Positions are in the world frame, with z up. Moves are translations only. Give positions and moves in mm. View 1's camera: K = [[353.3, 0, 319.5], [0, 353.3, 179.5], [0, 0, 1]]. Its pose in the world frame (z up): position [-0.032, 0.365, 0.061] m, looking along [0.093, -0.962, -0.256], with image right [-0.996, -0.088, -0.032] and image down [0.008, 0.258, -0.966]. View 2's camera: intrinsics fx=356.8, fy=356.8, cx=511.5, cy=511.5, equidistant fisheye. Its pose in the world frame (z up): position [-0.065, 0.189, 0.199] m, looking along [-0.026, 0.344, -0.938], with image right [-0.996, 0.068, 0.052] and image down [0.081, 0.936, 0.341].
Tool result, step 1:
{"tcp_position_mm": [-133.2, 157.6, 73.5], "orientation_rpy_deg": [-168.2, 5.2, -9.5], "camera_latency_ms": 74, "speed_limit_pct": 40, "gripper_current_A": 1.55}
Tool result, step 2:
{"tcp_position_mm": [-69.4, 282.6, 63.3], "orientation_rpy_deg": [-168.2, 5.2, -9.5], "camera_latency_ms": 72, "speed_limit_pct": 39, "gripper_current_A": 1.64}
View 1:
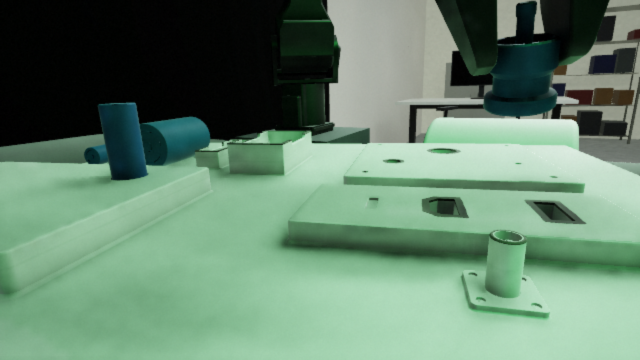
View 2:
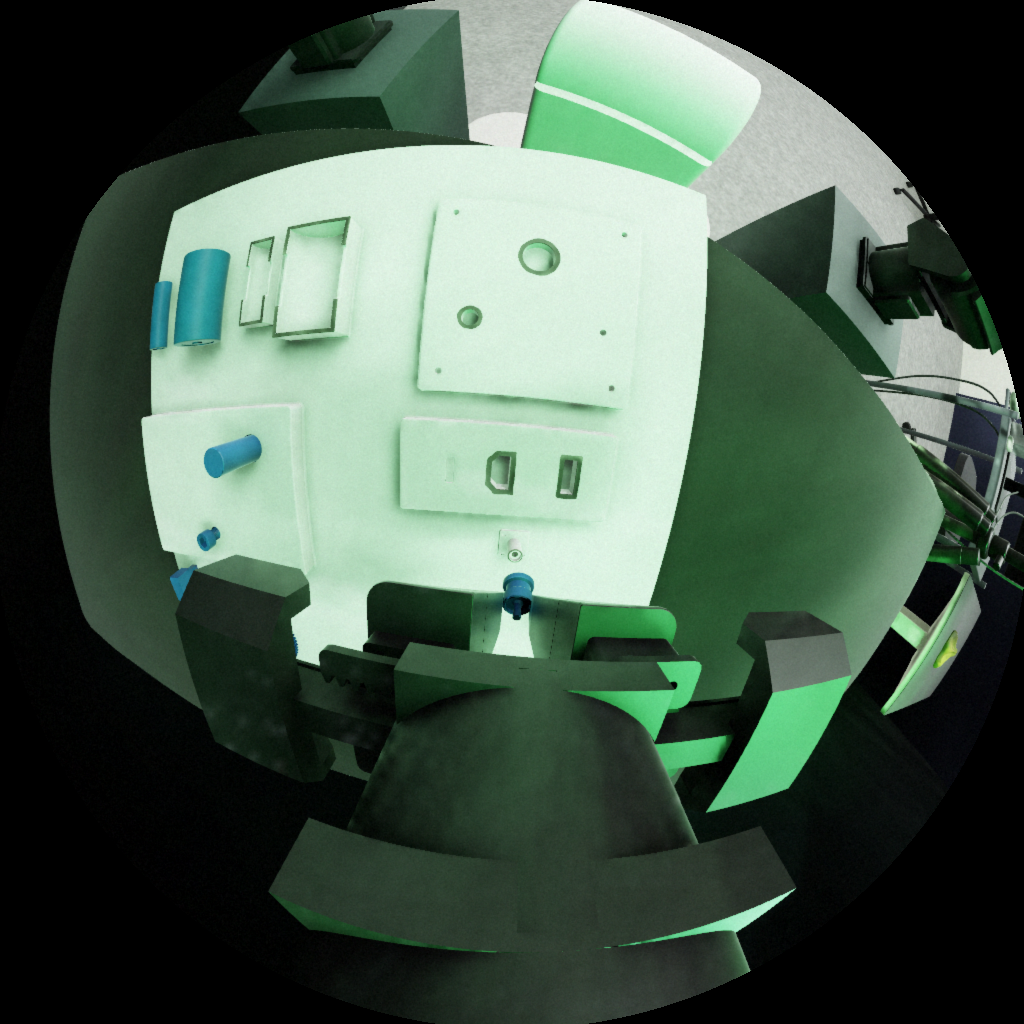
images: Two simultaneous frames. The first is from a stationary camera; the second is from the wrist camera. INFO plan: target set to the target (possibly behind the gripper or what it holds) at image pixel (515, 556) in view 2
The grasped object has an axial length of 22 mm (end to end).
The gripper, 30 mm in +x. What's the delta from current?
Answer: [30.0, 0.0, 0.0]
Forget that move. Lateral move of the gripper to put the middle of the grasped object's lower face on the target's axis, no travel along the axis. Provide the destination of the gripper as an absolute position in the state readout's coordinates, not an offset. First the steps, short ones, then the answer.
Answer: Now at [-69.4, 282.6, 63.3]
Move by [-0.2, 1.9, 0.0]
x: -69.4 - 0.2 = -69.6
y: 282.6 + 1.9 = 284.5
z: 63.3 + 0.0 = 63.3
Final answer: [-69.6, 284.5, 63.3]
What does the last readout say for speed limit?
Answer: 39%
